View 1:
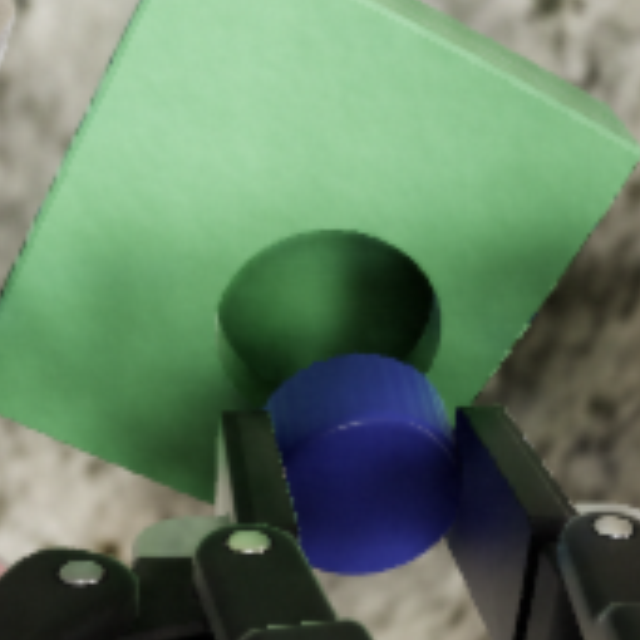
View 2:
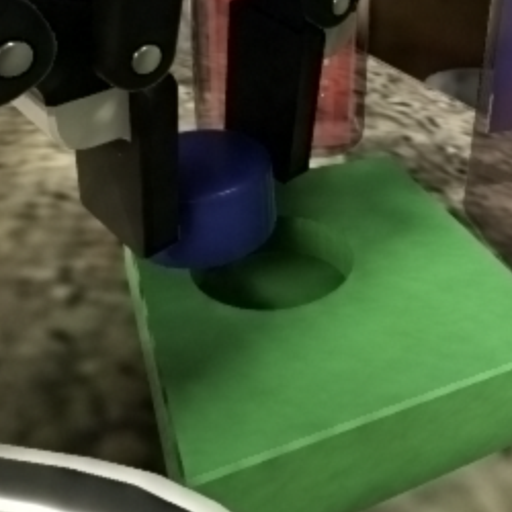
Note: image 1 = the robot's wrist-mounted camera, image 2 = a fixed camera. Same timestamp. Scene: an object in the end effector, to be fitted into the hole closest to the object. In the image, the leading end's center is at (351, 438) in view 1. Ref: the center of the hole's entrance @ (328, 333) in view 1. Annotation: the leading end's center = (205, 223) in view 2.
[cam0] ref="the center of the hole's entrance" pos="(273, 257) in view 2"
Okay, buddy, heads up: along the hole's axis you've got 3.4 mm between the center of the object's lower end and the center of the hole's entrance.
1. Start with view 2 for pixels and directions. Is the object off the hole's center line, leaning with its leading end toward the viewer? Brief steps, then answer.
If it were straight, the object would be seen about 59° from end-on
It's seen about 55° from end-on
Its tail end leans 59 - 55 = 4° toward the viewer, so its leading end points away from the viewer
=> No
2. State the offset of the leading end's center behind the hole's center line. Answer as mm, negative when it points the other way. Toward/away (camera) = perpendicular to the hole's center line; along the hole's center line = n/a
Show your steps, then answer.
View 2: leading end at (205, 223), hole at (273, 257)
View 1: leading end at (351, 438), hole at (328, 333)
Let g be the gap along the axis, d the offset away from view 2's camera, and s the offset to the right in view 2
s ≈ -14.5 mm
In view 2 it looks 8.2 mm out along the axis: 0.82 g + 0.57 d + 0.03 s = 8.2
In view 1 it looks 2.0 mm across the axis (right is positive): -0.74 d - 0.67 s = 2.0
Solving: g = 3.3 mm, d = 10.4 mm
=> 10.4
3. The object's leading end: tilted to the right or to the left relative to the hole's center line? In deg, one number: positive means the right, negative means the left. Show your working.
Leading end at (205, 223)
10 mm back along its center line: (201, 185)
If it were straight, that would be at (203, 184)
The difference has a component of 1.9 px to the left
At about 4.85 px/mm, that's 1.9 / 4.85 = 0.4 mm
Its tail end leans asin(0.4 / 10) = 2° that way, so its leading end points to the right
=> 2
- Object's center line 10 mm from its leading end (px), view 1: (361, 475)
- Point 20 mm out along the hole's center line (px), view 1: (336, 407)
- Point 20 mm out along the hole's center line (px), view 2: (274, 175)
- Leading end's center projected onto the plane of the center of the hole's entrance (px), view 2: (205, 236)
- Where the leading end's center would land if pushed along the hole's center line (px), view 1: (350, 426)
